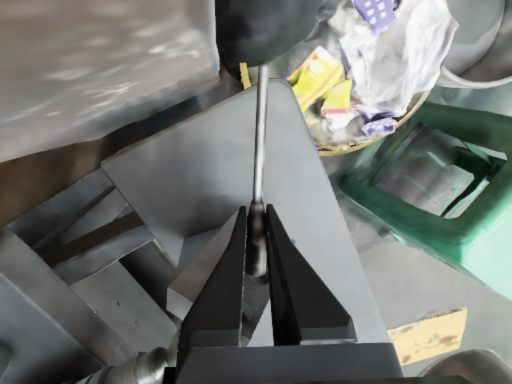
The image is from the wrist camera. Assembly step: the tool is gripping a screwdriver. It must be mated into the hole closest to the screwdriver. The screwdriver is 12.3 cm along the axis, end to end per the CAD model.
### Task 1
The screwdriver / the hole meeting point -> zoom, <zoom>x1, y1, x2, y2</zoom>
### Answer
<zoom>210, 210, 340, 340</zoom>
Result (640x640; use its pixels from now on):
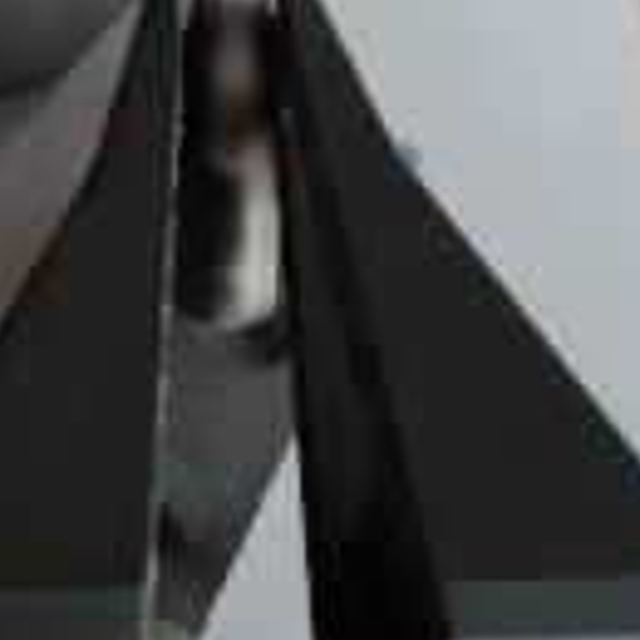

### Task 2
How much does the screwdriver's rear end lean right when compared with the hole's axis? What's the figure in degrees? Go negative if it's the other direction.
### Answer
-16

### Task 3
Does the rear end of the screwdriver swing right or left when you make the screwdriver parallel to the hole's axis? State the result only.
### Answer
right

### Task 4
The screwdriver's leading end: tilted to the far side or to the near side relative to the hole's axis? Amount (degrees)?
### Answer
near side, 17 deg

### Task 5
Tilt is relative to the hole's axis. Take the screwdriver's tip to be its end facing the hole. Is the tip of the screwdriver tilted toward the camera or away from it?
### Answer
toward

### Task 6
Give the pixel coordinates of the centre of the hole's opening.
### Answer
[241, 321]

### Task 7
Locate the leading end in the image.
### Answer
[217, 300]

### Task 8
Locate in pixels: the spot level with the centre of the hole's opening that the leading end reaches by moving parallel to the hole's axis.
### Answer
[211, 315]

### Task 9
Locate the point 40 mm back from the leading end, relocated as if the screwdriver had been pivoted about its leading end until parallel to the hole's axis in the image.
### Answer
[299, 96]
